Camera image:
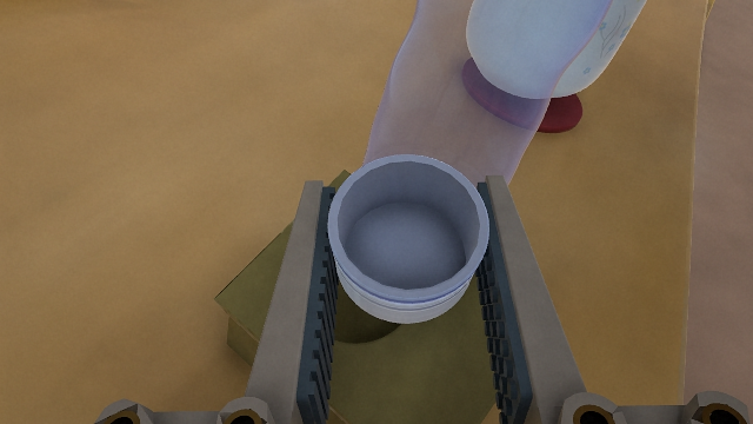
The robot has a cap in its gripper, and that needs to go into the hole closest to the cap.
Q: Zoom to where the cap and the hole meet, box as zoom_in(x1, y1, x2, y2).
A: zoom_in(270, 74, 620, 424)
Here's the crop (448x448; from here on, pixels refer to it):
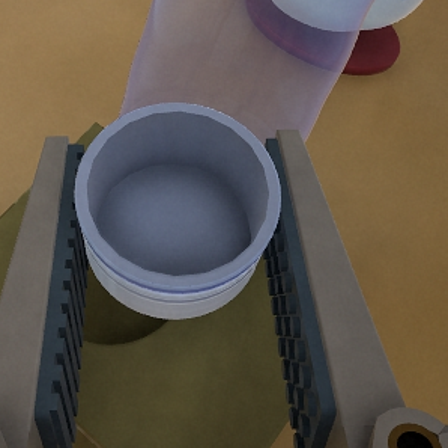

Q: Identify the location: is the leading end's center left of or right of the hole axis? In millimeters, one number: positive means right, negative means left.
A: +13

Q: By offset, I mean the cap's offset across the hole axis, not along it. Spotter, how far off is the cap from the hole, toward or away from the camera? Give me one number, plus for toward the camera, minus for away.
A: +4 mm

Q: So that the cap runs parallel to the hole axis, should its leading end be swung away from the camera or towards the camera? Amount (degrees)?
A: 0 deg

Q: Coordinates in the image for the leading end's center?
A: (172, 236)

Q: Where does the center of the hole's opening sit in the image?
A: (110, 265)

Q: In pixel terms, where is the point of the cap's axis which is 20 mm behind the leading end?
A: (177, 190)

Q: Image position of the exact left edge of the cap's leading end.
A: (86, 234)

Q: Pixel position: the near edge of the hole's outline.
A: (107, 345)

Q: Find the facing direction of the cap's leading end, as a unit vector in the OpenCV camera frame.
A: [0.00, 0.46, 0.89]

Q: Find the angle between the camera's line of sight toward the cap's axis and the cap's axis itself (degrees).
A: 22 deg

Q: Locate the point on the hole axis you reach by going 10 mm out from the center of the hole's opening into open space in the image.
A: (109, 250)

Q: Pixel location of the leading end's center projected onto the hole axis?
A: (106, 214)

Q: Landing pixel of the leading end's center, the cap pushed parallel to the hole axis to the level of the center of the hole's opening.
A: (165, 283)

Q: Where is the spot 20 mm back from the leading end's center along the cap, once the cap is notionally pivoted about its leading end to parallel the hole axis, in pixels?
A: (178, 191)
